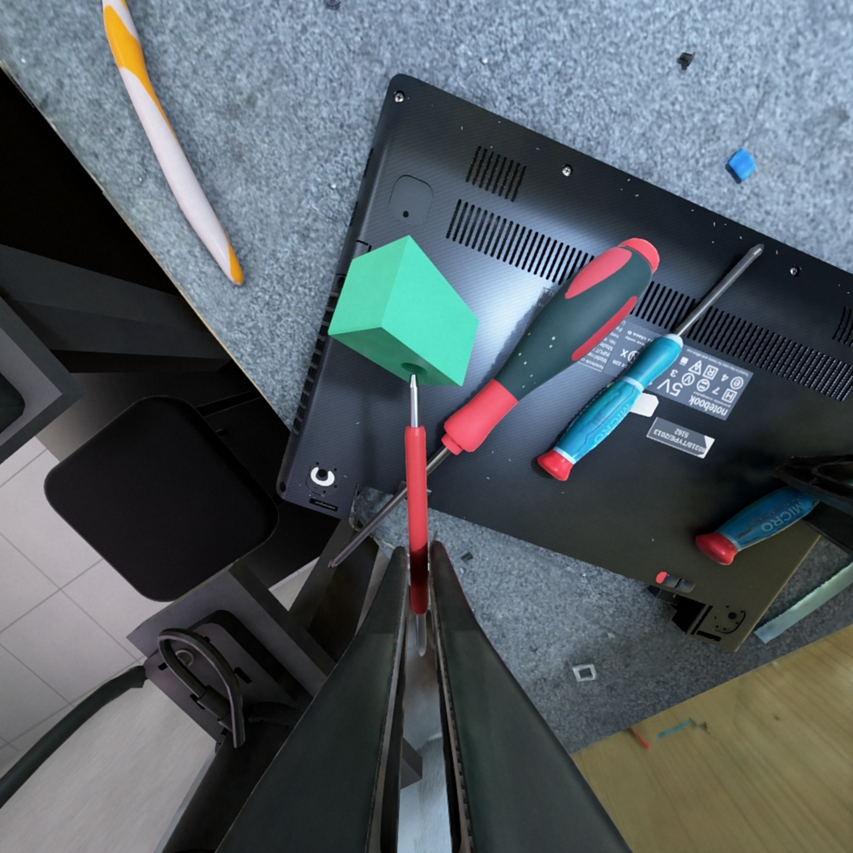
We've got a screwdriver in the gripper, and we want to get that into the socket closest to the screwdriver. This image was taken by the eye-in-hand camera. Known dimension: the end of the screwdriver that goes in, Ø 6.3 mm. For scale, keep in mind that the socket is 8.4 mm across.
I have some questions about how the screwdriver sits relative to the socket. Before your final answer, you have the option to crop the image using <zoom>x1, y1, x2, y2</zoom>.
<zoom>330, 340, 470, 480</zoom>
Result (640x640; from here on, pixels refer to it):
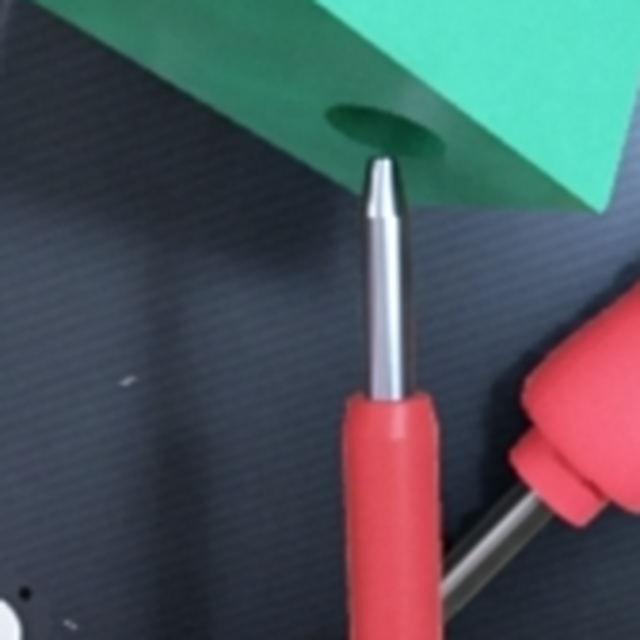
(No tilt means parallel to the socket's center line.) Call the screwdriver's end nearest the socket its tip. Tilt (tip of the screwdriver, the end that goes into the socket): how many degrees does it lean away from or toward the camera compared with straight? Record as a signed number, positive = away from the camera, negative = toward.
-16°
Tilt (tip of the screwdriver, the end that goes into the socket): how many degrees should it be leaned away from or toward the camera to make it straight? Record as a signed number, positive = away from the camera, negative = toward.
16°
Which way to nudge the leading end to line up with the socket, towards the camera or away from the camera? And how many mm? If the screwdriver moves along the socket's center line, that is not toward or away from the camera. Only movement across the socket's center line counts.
3.5 mm towards
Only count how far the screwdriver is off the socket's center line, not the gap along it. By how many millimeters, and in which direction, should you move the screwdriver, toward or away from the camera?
3.5 mm toward the camera
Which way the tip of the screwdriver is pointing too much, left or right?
It points too much to the left.
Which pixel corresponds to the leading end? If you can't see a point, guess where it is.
(382, 157)
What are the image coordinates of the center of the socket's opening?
(385, 132)
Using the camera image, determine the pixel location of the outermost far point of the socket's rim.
(380, 150)
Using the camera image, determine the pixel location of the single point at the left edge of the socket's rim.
(323, 113)
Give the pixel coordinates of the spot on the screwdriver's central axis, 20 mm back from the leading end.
(390, 444)
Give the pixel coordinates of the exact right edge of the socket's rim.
(446, 151)
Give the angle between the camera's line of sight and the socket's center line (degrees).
72
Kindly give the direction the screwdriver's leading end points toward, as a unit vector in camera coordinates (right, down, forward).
[-0.02, -0.99, -0.17]
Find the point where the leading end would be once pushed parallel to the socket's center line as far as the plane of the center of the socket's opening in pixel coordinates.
(384, 148)
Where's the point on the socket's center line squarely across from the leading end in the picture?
(383, 141)
